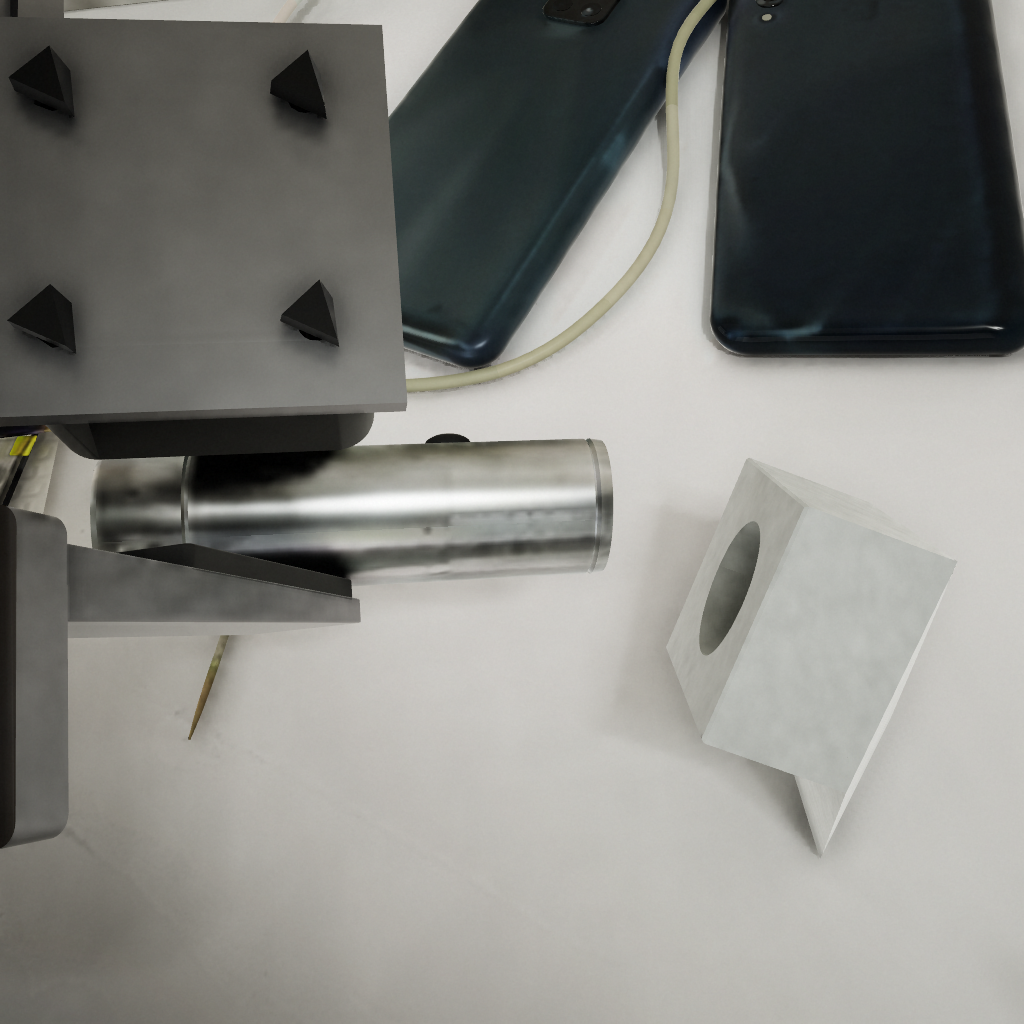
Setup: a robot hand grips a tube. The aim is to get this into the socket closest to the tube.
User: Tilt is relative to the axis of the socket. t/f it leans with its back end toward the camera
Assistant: true
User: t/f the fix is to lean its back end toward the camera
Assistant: false
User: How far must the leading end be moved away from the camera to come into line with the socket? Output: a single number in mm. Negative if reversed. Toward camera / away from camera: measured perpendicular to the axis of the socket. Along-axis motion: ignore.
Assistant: -1
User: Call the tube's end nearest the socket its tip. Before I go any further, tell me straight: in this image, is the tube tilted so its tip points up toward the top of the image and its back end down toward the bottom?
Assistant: Yes
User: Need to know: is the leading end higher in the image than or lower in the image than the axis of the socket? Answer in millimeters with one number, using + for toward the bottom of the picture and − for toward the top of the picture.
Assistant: -6
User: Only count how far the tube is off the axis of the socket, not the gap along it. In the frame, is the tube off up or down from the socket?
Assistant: up
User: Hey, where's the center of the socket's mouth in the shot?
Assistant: (728, 588)
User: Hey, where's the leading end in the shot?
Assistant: (600, 506)
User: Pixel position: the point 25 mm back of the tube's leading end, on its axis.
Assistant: (455, 509)
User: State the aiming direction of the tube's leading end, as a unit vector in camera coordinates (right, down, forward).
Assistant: [0.99, -0.03, 0.14]
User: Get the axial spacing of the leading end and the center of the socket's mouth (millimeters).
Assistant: 26
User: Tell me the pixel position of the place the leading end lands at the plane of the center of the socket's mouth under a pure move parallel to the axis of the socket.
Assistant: (739, 556)
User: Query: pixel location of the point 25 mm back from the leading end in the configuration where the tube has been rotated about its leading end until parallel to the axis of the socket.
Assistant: (463, 456)
